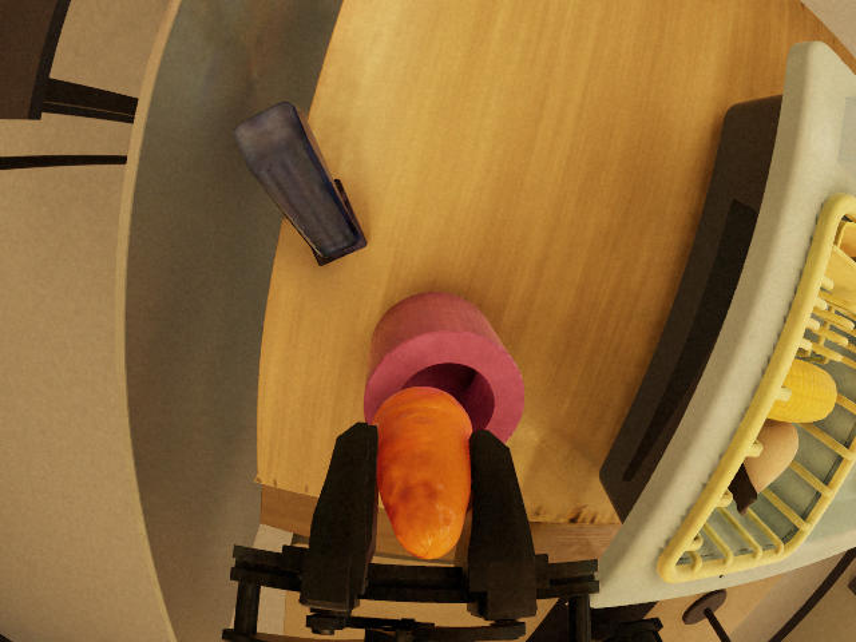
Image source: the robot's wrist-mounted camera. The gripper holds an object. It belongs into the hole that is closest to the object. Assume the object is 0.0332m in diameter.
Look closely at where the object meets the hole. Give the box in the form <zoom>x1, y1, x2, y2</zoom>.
<zoom>280, 280, 600, 600</zoom>
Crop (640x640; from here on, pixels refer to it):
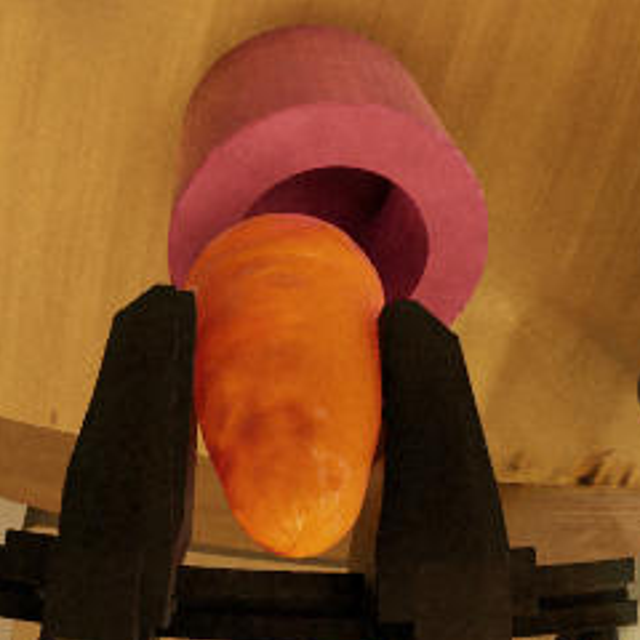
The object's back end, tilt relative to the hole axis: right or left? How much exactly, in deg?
1° left
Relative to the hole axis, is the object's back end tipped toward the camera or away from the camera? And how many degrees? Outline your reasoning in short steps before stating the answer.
Leading end at (281, 294)
50 mm back along its center line: (296, 491)
If it were straight, that would be at (308, 511)
The difference has a component of 21.7 px toward the camera
At about 5.54 px/mm, that's 21.7 / 5.54 = 3.9 mm
Its back end leans asin(3.9 / 50) = 4° that way, so its leading end points away from the camera
Final answer: 4° toward
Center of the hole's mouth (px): (331, 256)
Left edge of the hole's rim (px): (233, 273)
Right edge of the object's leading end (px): (373, 279)
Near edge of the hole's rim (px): (317, 167)
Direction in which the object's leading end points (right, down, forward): [-0.05, -0.25, 0.97]
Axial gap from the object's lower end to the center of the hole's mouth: 11.1 mm
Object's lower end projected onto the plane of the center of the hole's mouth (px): (277, 261)
